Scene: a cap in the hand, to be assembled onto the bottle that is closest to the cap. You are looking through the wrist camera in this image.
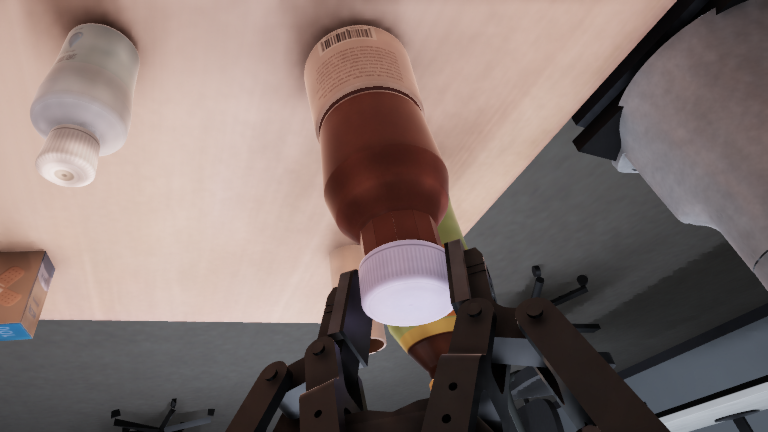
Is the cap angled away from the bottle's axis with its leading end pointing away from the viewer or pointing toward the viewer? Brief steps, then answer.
Leading end at x=405, y=266
10 mm back along its center line: x=407, y=286
If it were straight, that would be at x=410, y=287
The difference has a component of 0.9 px toward the viewer
At about 1.06 px/mm, that's 0.9 / 1.06 = 0.8 mm
Its rear end leans asin(0.8 / 10) = 5° that way, so its leading end points away from the viewer
Answer: Away
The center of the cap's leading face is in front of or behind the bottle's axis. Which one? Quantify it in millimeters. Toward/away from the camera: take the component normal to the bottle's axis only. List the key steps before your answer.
Leading end at x=405, y=266, bottle at x=404, y=261
Gap along the axis ≈ 2.5 mm
Pushed straight on, it lands at x=404, y=262
Its miss has a component of 0.2 px away from the viewer
Scale that way ≈ 1.13 px/mm
Offset = 0.2 / 1.13 = 0.2 mm
Answer: Behind, 0.2 mm
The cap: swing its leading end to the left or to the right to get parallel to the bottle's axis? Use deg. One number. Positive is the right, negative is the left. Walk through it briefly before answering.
Leading end at x=405, y=266
10 mm back along its center line: x=407, y=286
If it were straight, that would be at x=410, y=287
The difference has a component of 2.3 px to the left
At about 2.36 px/mm, that's 2.3 / 2.36 = 1.0 mm
Its rear end leans asin(1.0 / 10) = 6° that way, so its leading end points to the right
Answer: -6
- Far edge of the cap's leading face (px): x=410, y=291
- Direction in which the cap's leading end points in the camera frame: [-0.06, -0.75, 0.65]
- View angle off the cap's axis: 56°
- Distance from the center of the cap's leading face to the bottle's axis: 0.3 mm
